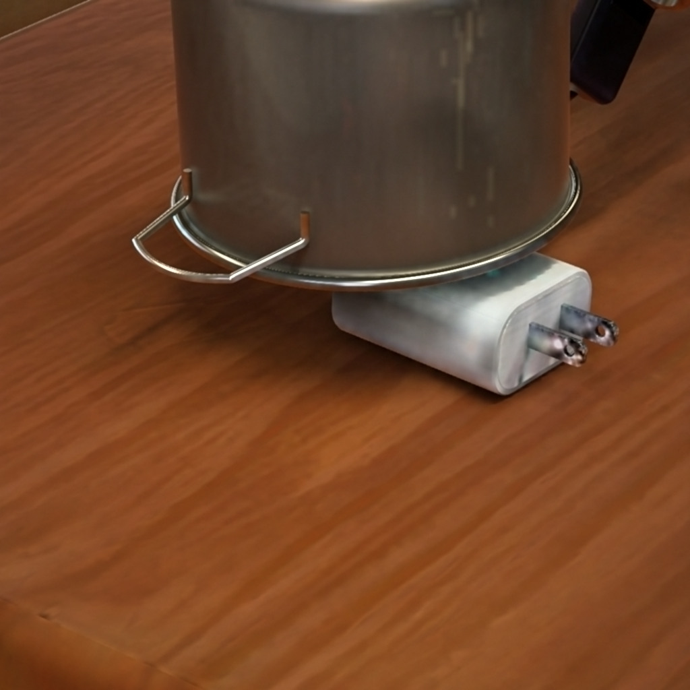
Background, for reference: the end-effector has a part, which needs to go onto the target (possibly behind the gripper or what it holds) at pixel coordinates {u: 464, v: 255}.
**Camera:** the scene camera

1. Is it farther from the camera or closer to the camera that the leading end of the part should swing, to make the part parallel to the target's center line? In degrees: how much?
1 degree closer
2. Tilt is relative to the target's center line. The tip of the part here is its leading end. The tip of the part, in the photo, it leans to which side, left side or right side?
right
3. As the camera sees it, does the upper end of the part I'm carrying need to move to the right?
Yes
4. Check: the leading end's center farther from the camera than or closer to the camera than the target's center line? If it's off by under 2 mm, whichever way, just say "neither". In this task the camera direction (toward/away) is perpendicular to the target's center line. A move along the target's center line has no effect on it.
Farther
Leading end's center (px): (376, 198)
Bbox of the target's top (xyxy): [343, 204, 586, 309]
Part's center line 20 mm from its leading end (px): (373, 120)
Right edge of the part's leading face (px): (586, 196)
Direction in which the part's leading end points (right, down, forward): [0.04, 0.88, 0.48]
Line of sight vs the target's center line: 64 degrees
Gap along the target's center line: 6.0 mm
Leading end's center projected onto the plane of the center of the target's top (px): (375, 221)
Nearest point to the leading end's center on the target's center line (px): (466, 231)
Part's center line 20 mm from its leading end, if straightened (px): (380, 119)
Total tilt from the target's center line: 5 degrees
